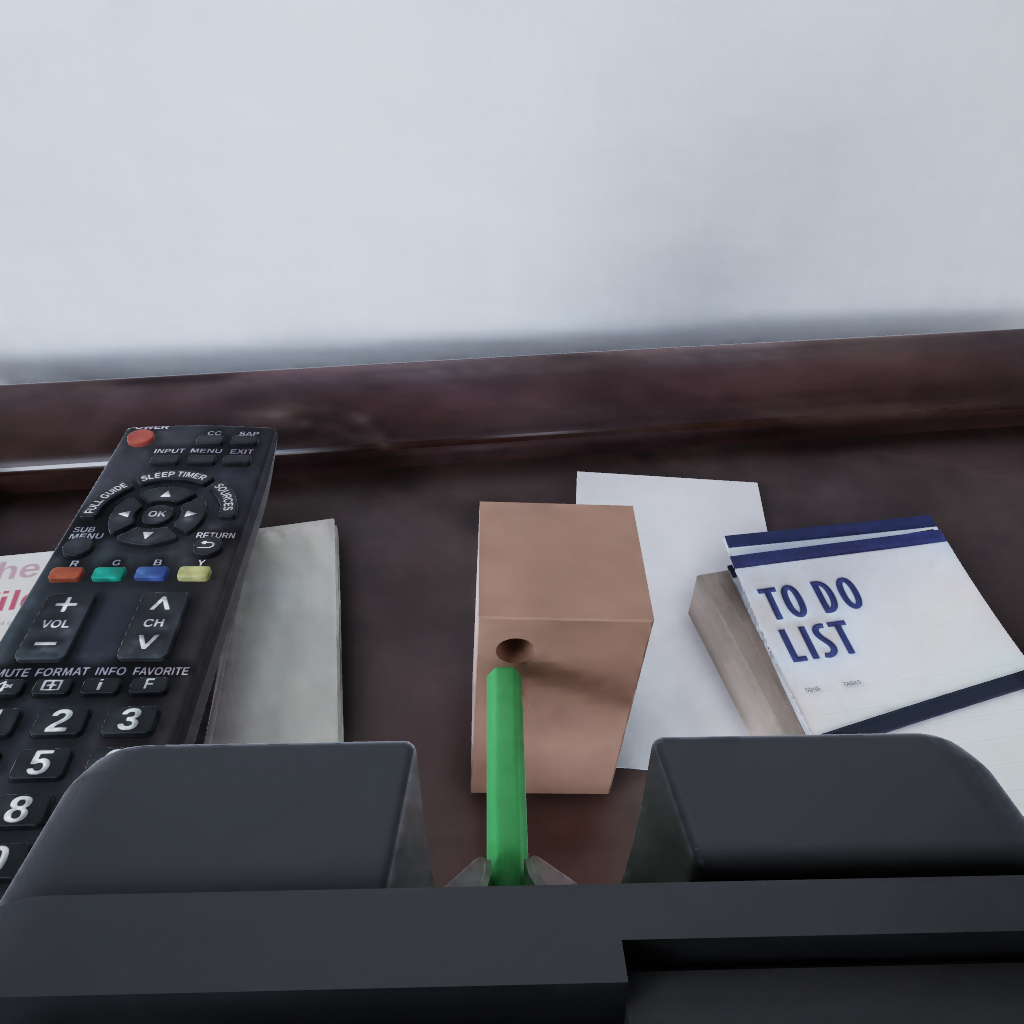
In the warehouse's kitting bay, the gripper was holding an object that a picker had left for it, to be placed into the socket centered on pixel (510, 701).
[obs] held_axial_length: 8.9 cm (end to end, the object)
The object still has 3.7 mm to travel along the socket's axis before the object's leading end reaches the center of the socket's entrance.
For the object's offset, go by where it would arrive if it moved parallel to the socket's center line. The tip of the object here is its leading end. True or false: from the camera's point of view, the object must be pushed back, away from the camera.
True
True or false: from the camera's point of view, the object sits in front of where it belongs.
True
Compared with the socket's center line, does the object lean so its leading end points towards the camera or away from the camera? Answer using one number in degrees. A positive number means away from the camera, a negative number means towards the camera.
-1
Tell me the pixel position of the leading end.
[504, 675]
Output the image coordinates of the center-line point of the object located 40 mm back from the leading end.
[507, 852]
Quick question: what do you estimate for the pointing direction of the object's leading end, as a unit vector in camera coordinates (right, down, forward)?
[-0.02, -0.69, 0.72]
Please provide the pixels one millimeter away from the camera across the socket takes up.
2.5
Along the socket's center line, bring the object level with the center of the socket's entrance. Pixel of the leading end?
[503, 661]
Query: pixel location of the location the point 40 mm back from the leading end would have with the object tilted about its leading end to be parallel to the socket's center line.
[507, 849]
